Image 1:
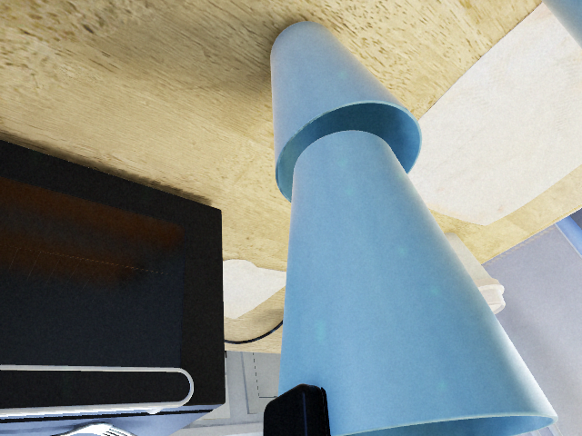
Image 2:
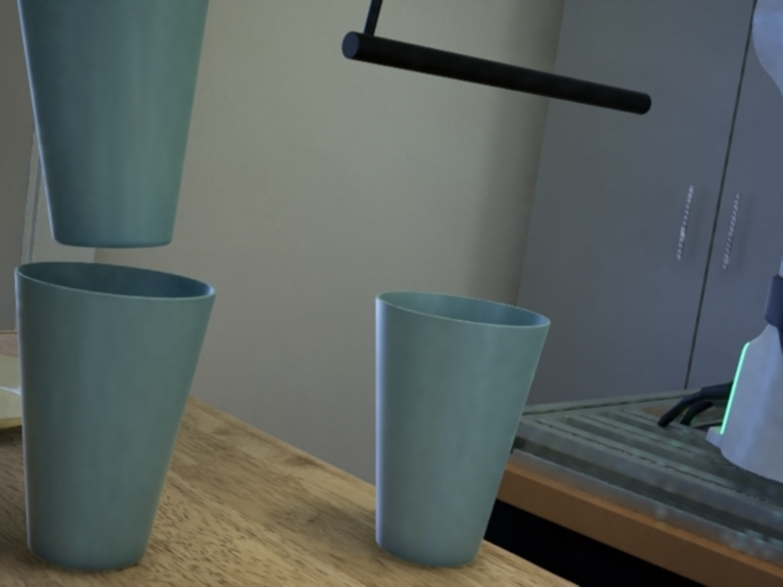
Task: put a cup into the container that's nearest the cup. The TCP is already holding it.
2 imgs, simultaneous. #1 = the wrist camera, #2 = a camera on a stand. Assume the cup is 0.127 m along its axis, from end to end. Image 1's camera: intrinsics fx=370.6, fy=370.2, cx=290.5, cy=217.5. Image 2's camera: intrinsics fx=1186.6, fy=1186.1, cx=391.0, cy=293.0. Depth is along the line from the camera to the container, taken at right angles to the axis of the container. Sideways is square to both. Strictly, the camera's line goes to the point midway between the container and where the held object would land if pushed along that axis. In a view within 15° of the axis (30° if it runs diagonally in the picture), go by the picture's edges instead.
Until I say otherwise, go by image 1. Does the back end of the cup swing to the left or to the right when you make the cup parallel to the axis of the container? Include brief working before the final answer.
Leading end at x=342, y=167
50 mm back along its center line: x=361, y=245
If it were straight, that would be at x=373, y=244
The difference has a component of 11.4 px to the left
At about 2.24 px/mm, that's 11.4 / 2.24 = 5.1 mm
Its back end leans asin(5.1 / 50) = 6° that way, so its leading end points to the right
Answer: Right
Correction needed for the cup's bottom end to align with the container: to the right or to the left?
Right
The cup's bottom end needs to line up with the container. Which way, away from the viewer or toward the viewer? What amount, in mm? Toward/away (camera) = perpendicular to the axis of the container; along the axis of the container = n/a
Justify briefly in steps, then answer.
Image 1: leading end at x=342, y=167, container at x=349, y=165
Image 2: leading end at x=112, y=243, container at x=117, y=279
Let g be the gap along the axis, d the offset away from image 1's camera, and s the offset to the right in image 1
s ≈ -3.9 mm
In image 1 it looks -0.3 mm out along the axis: 0.75 g + 0.66 d + 0.01 s = -0.3
In image 2 it looks 15.7 mm out along the axis: 0.99 g - 0.15 d = 15.7
Solving: g = 13.5 mm, d = -15.7 mm
Answer: 15.7 mm away
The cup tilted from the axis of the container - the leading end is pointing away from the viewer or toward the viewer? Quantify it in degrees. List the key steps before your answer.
If it were straight, the cup would be seen about 48° from end-on
It's seen about 46° from end-on
Its back end leans 48 - 46 = 2° toward the viewer, so its leading end points away from the viewer
Answer: 2 deg away
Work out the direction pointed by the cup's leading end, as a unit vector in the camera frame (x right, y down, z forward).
[-0.09, -0.79, 0.61]
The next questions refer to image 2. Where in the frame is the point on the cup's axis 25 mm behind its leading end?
x=113, y=188
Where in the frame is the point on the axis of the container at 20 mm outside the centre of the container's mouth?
x=122, y=234
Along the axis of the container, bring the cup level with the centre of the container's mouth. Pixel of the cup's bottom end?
x=109, y=272
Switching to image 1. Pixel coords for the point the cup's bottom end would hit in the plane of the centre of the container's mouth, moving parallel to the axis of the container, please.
x=335, y=150
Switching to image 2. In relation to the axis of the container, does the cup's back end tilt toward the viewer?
No
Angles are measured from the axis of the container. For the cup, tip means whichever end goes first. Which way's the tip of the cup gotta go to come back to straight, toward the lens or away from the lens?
Away
